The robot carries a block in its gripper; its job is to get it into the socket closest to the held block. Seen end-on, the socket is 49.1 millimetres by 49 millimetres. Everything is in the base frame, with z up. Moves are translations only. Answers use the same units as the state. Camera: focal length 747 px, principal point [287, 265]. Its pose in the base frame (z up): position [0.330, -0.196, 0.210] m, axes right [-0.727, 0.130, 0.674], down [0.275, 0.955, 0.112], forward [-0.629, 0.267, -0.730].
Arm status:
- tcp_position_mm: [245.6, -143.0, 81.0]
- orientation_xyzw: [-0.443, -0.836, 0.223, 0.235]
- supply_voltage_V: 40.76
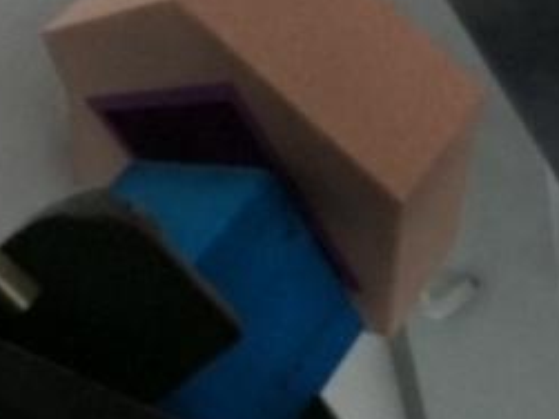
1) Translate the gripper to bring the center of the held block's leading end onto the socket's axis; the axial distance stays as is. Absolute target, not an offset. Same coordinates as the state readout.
[251.7, -153.4, 77.5]
